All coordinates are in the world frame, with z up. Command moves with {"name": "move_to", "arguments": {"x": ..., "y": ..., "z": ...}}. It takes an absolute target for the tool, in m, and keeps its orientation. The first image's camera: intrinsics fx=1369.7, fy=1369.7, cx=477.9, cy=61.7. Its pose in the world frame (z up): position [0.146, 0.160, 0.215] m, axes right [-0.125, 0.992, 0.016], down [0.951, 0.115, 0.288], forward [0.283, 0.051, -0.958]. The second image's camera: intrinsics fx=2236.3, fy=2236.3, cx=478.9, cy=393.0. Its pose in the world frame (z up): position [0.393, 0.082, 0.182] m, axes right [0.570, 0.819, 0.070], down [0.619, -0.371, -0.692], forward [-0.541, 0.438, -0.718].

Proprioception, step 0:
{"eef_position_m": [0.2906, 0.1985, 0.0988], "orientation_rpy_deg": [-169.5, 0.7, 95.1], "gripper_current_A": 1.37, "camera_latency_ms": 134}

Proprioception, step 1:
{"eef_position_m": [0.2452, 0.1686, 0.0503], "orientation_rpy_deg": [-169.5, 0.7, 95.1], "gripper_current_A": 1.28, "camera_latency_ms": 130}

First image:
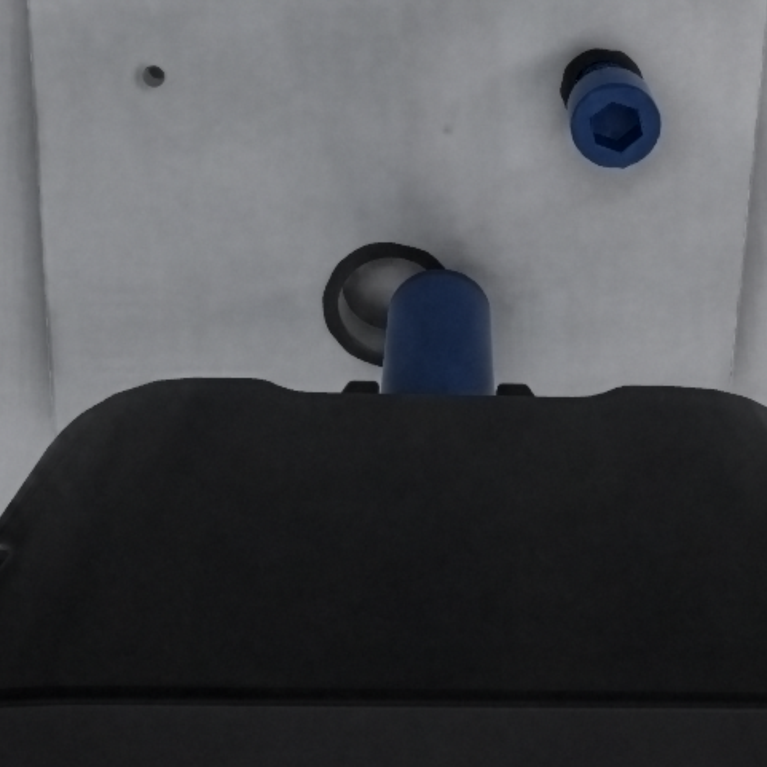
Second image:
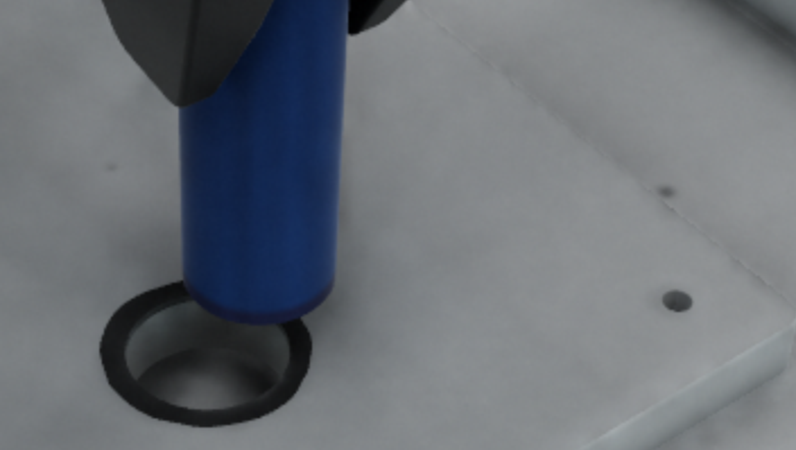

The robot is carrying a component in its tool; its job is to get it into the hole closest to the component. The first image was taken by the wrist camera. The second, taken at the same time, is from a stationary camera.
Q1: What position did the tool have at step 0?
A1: [0.2906, 0.1985, 0.0988]
